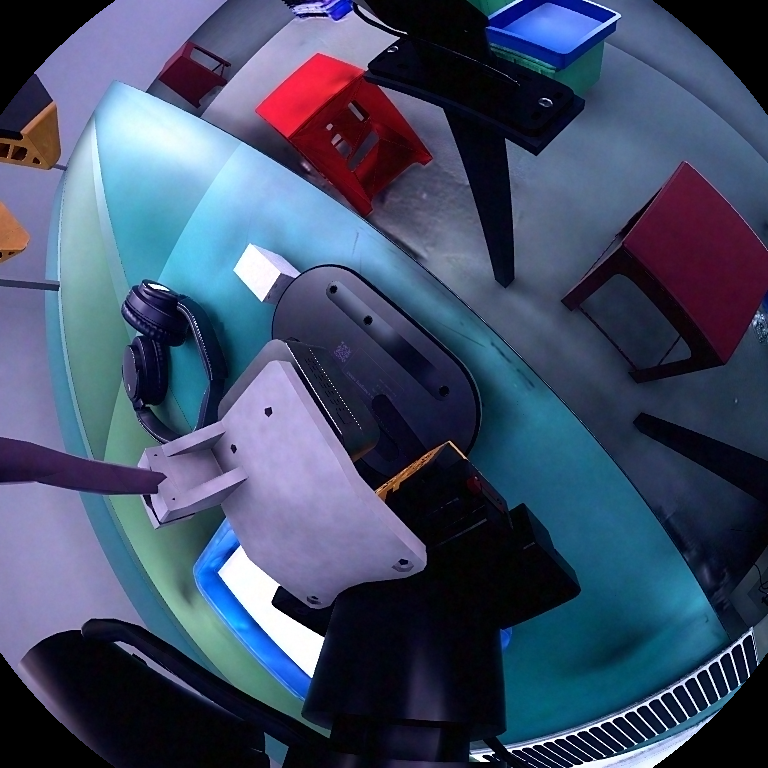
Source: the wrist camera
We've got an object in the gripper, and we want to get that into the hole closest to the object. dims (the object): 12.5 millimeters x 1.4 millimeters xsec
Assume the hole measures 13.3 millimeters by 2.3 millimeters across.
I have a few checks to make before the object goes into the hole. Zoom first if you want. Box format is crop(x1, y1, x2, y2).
crop(260, 240, 510, 490)
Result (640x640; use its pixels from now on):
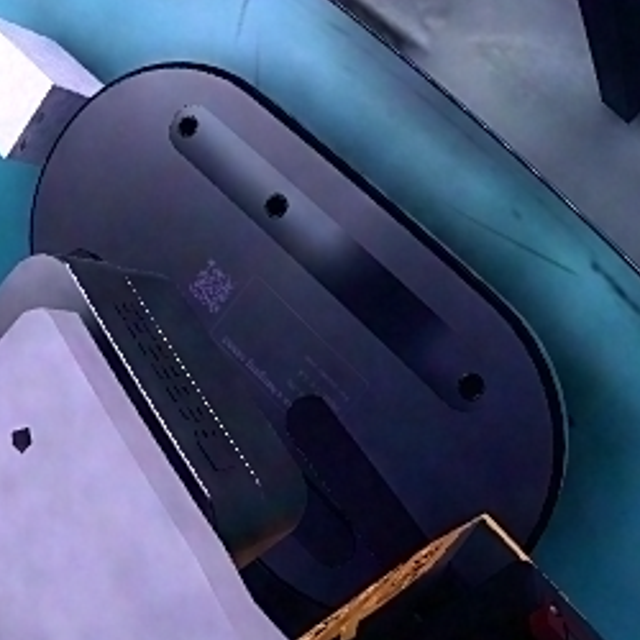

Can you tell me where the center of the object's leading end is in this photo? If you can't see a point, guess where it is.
(296, 400)

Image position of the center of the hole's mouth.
(31, 131)

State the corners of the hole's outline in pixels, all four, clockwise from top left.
(40, 112), (45, 114), (22, 150), (17, 149)

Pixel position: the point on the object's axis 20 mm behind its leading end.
(344, 467)

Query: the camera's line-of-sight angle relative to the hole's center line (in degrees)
49°

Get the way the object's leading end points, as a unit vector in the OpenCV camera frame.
[-0.57, -0.79, 0.22]

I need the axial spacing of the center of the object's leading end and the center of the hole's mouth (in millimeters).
115.9 mm

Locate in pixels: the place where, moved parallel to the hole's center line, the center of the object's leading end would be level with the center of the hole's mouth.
(32, 130)

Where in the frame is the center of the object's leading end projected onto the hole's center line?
(294, 401)

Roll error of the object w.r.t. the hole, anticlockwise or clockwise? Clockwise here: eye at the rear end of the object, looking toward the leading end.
Clockwise

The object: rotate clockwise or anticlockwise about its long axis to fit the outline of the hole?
Anticlockwise

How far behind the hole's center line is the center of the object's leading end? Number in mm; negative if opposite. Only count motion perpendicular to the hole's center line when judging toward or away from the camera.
-0.2

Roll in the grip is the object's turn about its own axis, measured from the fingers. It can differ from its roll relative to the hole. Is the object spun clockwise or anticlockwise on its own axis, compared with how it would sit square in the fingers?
Clockwise

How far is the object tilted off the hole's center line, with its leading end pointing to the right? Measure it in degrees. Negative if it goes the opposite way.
9

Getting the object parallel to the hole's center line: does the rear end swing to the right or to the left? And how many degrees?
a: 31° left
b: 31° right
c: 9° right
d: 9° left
c

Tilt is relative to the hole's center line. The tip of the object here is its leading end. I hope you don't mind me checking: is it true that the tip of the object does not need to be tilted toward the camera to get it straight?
Yes

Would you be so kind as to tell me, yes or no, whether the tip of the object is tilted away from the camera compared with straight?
No
